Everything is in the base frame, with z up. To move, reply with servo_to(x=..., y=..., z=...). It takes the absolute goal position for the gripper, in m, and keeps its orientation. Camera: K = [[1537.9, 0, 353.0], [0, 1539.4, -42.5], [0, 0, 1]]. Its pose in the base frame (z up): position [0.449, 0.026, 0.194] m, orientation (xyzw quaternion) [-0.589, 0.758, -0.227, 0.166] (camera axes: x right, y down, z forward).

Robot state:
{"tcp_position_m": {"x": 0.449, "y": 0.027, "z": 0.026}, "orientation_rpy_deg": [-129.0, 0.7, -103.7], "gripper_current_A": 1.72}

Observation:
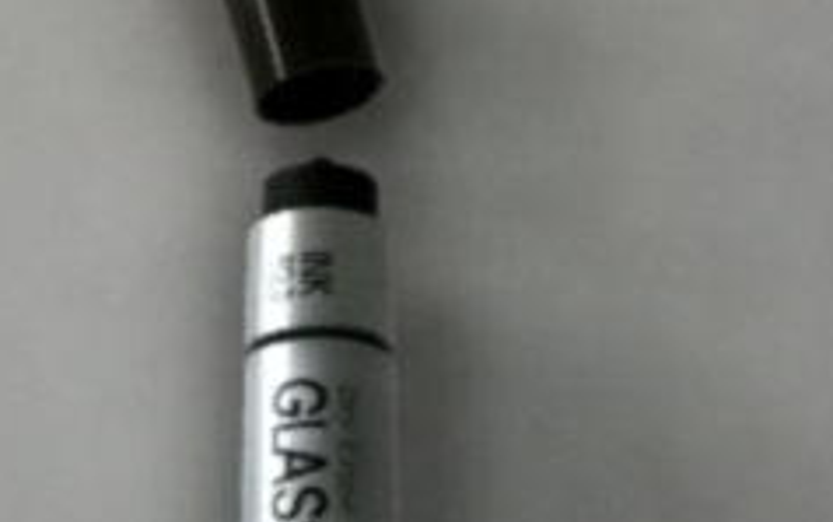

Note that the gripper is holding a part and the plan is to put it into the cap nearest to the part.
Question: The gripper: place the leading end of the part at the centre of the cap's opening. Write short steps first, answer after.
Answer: Now at {"x": 0.449, "y": 0.027, "z": 0.026}
Move by {"x": 0.009, "y": -0.002, "z": -0.002}
x: 0.449 + 0.009 = 0.458
y: 0.027 - 0.002 = 0.025
z: 0.026 - 0.002 = 0.024
Final answer: servo_to(x=0.458, y=0.025, z=0.024)
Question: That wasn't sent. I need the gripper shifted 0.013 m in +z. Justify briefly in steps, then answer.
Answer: Now at {"x": 0.449, "y": 0.027, "z": 0.026}
Move by {"x": 0.000, "y": 0.000, "z": 0.013}
x: 0.449 + 0.000 = 0.449
y: 0.027 + 0.000 = 0.027
z: 0.026 + 0.013 = 0.039
Final answer: servo_to(x=0.449, y=0.027, z=0.039)
